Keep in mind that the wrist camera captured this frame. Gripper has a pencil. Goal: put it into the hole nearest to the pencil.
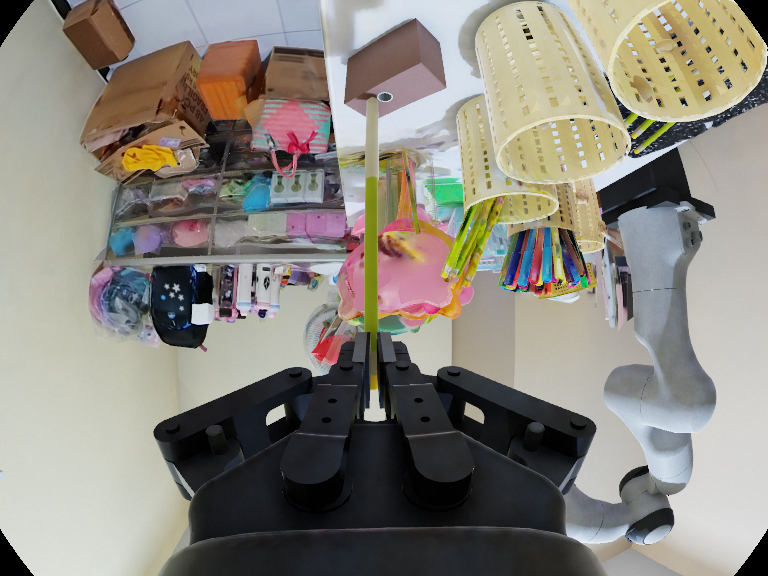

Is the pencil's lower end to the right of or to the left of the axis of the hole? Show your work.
Leading end at (372, 99), hole at (385, 97)
Gap along the axis ≈ 2.8 mm
Pushed straight in, it lands at (372, 96)
Its miss has a component of 12.4 px left
Scale that way ≈ 1.52 px/mm
Offset = 12.4 / 1.52 = 8.2 mm
Final answer: left
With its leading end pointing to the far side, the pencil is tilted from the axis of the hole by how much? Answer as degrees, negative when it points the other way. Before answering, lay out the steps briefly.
If it were straight, the pencil would be seen about 50° from end-on
It's seen about 46° from end-on
Its rear end leans 50 - 46 = 4° to the near side, so its leading end points to the far side
Final answer: 4
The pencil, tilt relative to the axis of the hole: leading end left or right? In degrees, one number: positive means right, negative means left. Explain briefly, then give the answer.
Leading end at (372, 99)
50 mm back along its center line: (371, 160)
If it were straight, that would be at (371, 163)
The difference has a component of 0.5 px right
At about 1.71 px/mm, that's 0.5 / 1.71 = 0.3 mm
Its rear end leans asin(0.3 / 50) = 0° that way
Final answer: 0
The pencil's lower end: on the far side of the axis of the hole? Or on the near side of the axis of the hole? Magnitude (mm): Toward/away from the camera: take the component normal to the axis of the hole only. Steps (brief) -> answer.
Leading end at (372, 99), hole at (385, 97)
Gap along the axis ≈ 2.8 mm
Pushed straight in, it lands at (372, 96)
Its miss has a component of 0.4 px to the near side
Scale that way ≈ 0.92 px/mm
Offset = 0.4 / 0.92 = 0.4 mm
Final answer: near side, 0.4 mm
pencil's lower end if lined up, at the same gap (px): (385, 100)
